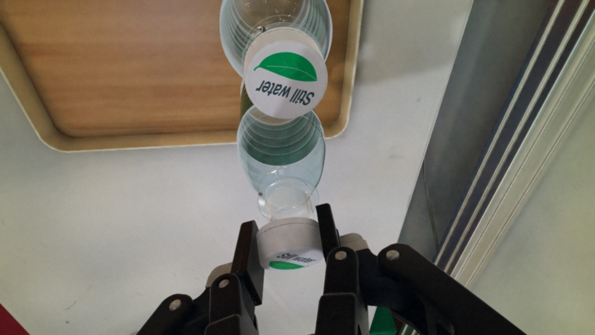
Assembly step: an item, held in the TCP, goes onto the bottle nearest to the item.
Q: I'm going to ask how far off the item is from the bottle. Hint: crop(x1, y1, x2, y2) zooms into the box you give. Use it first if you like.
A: crop(250, 190, 370, 310)
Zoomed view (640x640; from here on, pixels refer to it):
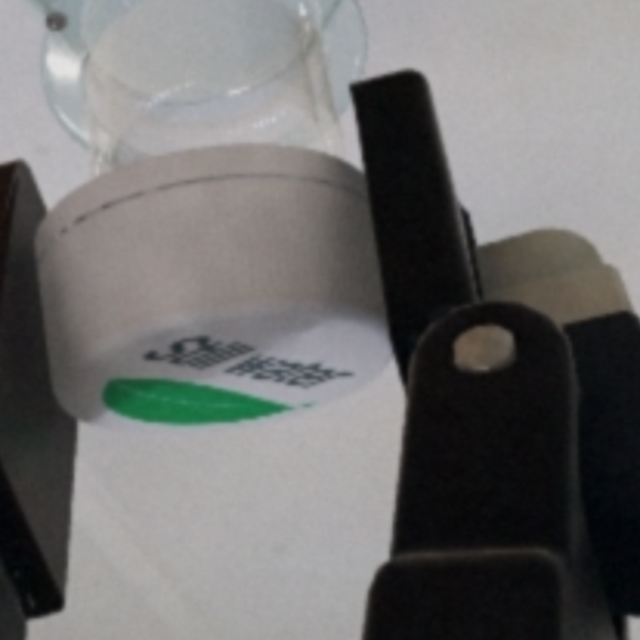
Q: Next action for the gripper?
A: Tilt the item's back end 18° nearer to the camera, pivoting on its leading end. Shift the item 1.8 mm to the right and 0.5 mm further from the camera. Then guide it straight on.
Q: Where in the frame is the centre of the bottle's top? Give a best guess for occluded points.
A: (219, 173)
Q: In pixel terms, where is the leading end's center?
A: (206, 222)
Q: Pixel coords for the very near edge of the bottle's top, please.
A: (208, 79)
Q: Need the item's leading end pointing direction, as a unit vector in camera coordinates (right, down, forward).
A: [-0.15, -0.81, 0.56]
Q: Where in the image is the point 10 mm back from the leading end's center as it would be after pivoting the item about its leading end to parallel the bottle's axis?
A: (216, 305)
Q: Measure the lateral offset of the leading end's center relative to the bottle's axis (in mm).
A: 1.8
